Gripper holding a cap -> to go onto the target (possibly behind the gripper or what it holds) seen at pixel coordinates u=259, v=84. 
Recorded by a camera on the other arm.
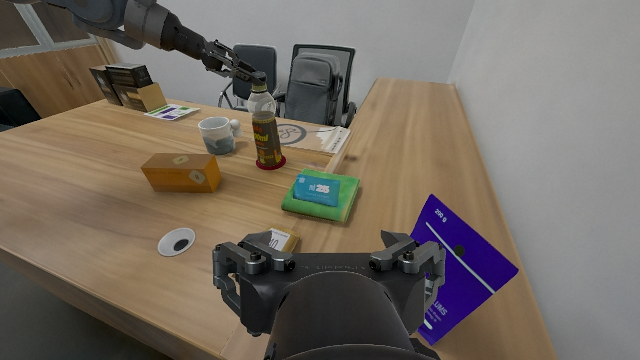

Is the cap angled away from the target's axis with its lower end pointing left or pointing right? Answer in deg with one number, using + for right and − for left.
0
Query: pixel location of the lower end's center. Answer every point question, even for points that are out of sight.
[258, 79]
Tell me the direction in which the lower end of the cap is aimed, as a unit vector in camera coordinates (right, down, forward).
[-0.04, 0.69, 0.72]
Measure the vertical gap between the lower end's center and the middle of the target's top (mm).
10
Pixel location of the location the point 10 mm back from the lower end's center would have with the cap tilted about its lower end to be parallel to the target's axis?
[257, 75]
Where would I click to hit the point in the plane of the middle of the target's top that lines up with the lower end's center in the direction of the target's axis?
[259, 84]
